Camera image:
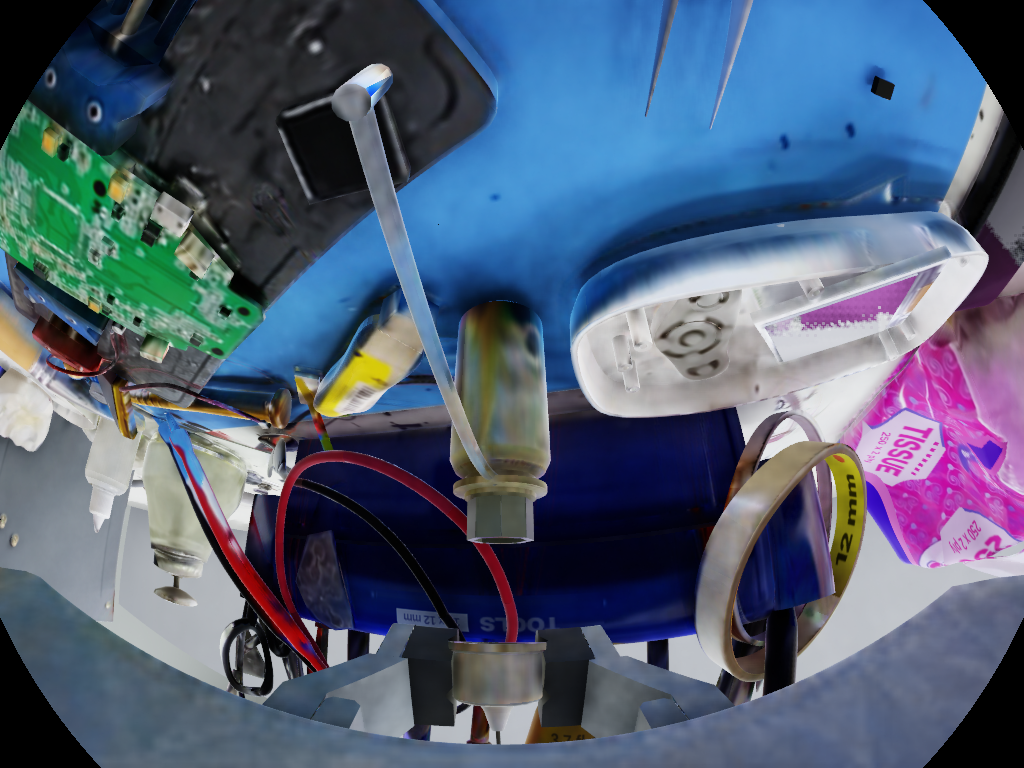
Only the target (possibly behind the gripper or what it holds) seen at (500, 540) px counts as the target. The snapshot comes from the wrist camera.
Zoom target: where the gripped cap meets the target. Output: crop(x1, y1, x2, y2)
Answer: crop(320, 458, 630, 768)
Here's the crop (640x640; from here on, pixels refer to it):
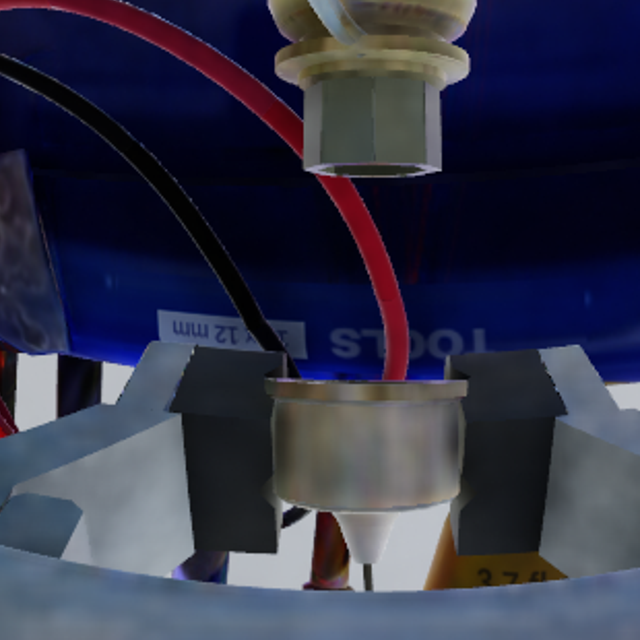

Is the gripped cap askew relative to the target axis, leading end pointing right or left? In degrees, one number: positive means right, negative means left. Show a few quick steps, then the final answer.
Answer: Leading end at (366, 382)
20 mm back along its center line: (366, 568)
If it were straight, that would be at (368, 561)
The difference has a component of 2.2 px left
At about 10.44 px/mm, that's 2.2 / 10.44 = 0.2 mm
Its tail end leans asin(0.2 / 20) = 1° that way, so its leading end points right
Final answer: 1

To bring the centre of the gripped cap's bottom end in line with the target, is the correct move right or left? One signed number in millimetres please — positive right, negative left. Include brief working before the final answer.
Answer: Leading end at (366, 382), target at (372, 170)
Gap along the axis ≈ 21.9 mm
Pushed straight on, it lands at (364, 172)
Its miss has a component of 7.7 px left
Scale that way ≈ 9.95 px/mm
Offset = 7.7 / 9.95 = 0.8 mm
Final answer: 0.8

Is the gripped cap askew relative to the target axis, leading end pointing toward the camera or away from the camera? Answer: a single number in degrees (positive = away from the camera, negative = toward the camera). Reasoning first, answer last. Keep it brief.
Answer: If it were straight, the gripped cap would be seen about 99° from end-on
It's seen about 91° from end-on
Its tail end leans 99 - 91 = 8° toward the camera, so its leading end points away from the camera
Final answer: 8
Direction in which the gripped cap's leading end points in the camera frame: [-0.01, -0.80, 0.60]
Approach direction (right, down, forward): [-0.01, -0.87, 0.49]
